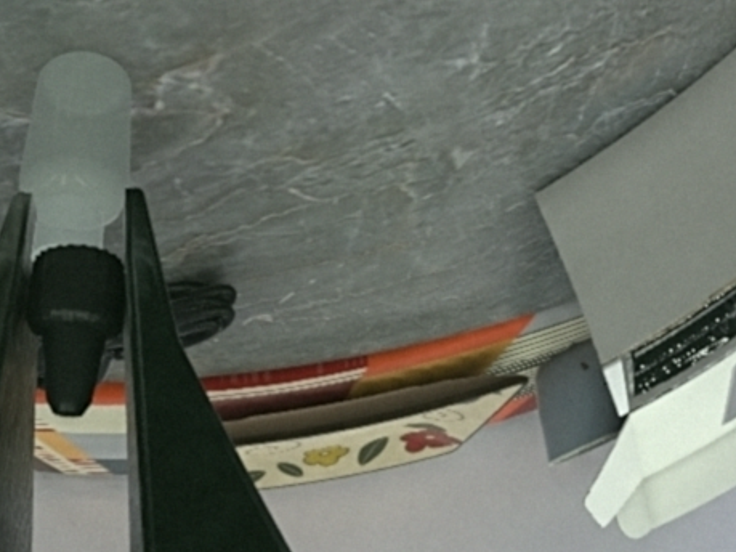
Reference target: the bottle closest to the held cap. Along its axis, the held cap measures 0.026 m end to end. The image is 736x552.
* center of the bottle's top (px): [66, 261]
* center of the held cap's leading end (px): [79, 266]
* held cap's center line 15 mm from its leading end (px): [72, 349]
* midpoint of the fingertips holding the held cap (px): [84, 232]
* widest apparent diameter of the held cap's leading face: 93 px
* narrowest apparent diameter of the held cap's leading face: 42 px
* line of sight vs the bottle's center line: 61°
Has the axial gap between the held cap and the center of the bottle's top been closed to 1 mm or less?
yes
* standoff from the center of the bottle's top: 0.8 mm
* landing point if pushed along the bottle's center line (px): [79, 261]
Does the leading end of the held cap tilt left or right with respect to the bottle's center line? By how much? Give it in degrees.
0°
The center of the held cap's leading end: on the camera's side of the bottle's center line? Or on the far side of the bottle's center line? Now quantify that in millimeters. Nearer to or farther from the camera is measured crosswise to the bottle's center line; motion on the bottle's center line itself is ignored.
0.2 mm to the camera's side
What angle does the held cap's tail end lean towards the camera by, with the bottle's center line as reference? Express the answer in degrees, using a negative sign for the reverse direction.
-1
